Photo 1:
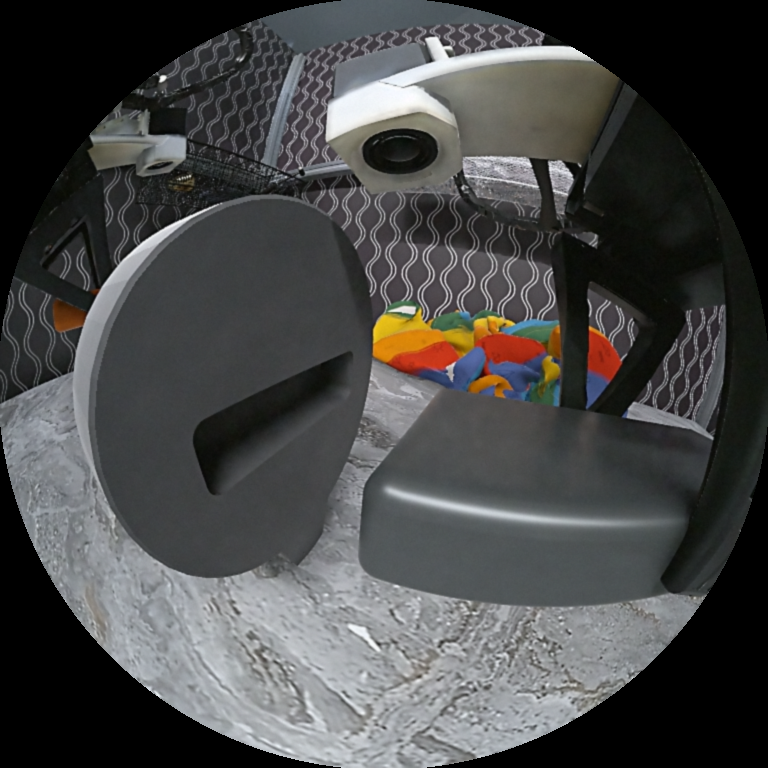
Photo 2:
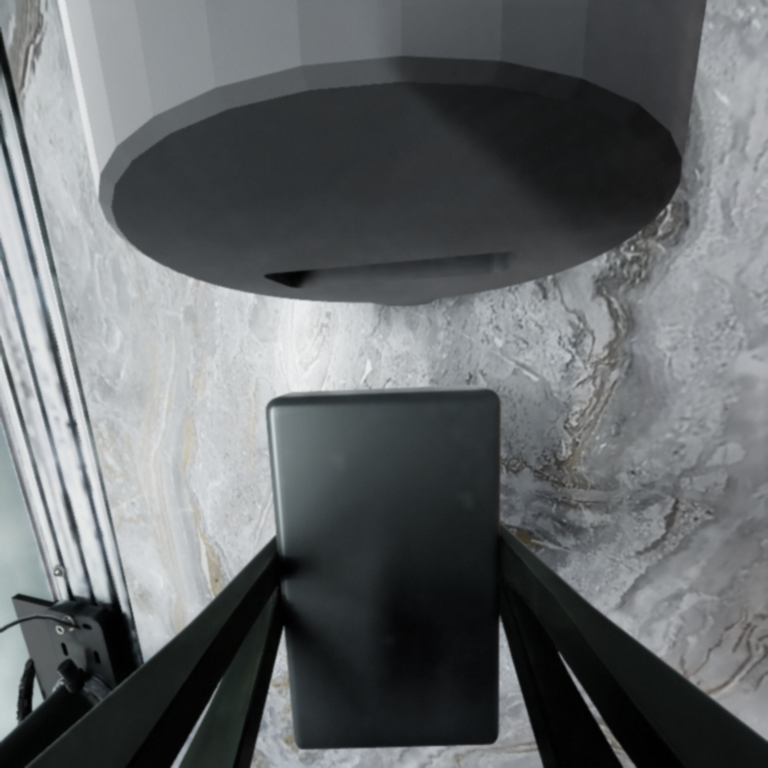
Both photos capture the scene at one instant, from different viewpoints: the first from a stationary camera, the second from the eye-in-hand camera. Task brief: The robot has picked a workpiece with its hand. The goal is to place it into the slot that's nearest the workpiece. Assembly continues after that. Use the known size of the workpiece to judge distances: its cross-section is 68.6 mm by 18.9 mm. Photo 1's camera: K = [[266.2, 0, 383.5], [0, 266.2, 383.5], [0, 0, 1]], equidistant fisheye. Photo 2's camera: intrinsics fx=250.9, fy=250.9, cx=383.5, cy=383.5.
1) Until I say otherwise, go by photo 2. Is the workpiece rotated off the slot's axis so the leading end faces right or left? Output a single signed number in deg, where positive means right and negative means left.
0
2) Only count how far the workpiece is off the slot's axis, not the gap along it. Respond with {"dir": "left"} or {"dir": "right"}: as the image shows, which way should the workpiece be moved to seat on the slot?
{"dir": "right"}
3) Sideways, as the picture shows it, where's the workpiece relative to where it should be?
Too far left
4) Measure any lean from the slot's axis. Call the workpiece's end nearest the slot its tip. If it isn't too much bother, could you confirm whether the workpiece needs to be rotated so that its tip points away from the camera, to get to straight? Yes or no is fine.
No
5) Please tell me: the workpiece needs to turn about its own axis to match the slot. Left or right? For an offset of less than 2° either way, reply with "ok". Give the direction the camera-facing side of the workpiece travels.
Left
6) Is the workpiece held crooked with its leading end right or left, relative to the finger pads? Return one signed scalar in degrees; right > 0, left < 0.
0
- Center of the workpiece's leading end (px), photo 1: (412, 444)
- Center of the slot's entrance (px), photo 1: (297, 406)
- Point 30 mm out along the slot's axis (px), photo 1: (396, 436)
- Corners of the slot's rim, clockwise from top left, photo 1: (188, 427), (353, 348), (350, 395), (212, 502)
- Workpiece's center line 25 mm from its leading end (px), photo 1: (516, 463)
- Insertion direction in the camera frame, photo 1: [-0.93, -0.22, 0.29]
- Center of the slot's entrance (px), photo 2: (385, 273)
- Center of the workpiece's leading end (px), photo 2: (382, 390)
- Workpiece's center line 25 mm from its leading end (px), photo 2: (385, 467)
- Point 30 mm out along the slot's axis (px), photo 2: (388, 375)
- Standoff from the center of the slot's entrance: 35 mm
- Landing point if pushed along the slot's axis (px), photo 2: (378, 273)
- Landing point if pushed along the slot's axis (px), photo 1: (293, 407)
